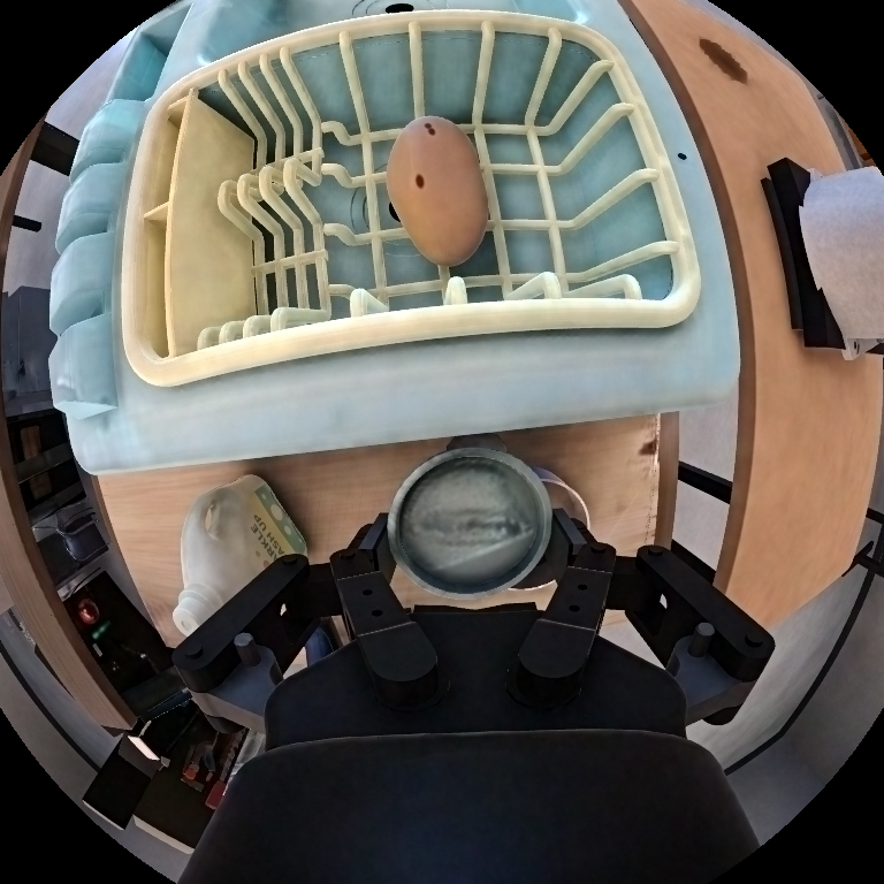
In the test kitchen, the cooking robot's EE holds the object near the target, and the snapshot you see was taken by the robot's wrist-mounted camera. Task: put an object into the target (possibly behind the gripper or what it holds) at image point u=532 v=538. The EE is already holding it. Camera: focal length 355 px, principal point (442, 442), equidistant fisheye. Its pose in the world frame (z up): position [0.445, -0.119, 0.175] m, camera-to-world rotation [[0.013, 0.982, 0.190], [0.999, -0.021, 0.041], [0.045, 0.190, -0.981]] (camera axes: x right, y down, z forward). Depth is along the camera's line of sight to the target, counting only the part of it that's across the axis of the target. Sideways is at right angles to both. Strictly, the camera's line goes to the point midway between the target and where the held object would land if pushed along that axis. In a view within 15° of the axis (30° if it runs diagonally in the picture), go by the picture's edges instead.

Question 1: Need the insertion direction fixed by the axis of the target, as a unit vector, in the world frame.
[0.00, 0.00, -1.00]

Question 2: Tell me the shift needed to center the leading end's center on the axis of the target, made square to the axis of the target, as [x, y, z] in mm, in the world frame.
[19.0, 33.5, 0.0]

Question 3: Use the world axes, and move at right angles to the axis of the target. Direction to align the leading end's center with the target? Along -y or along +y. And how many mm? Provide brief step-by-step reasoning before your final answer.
Move right ≈ 21.9 mm, along [-0.43, 0.90, 0.00]
Move to the far side ≈ 31.7 mm, along [0.90, 0.43, 0.00]
y: 21.9 × 0.9 + 31.7 × 0.43 = 33.3 mm
So: +y, 33.3 mm

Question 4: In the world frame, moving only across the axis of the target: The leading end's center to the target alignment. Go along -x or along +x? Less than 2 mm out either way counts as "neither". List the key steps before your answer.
Move right ≈ 21.9 mm, along [-0.43, 0.90, 0.00]
Move to the far side ≈ 31.7 mm, along [0.90, 0.43, 0.00]
x: 21.9 × -0.43 + 31.7 × 0.9 = 19.1 mm
So: +x

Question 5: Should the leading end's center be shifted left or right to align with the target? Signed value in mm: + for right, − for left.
21.9

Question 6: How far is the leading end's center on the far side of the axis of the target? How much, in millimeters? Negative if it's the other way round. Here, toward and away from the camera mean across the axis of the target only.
-31.7

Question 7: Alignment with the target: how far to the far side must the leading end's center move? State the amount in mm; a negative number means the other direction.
31.7
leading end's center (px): (469, 522)
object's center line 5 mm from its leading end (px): (471, 527)
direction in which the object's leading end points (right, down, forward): [-0.05, -0.18, 0.98]
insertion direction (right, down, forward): [-0.04, -0.19, 0.98]
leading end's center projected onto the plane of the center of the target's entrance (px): (465, 506)
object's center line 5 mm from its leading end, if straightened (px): (471, 527)
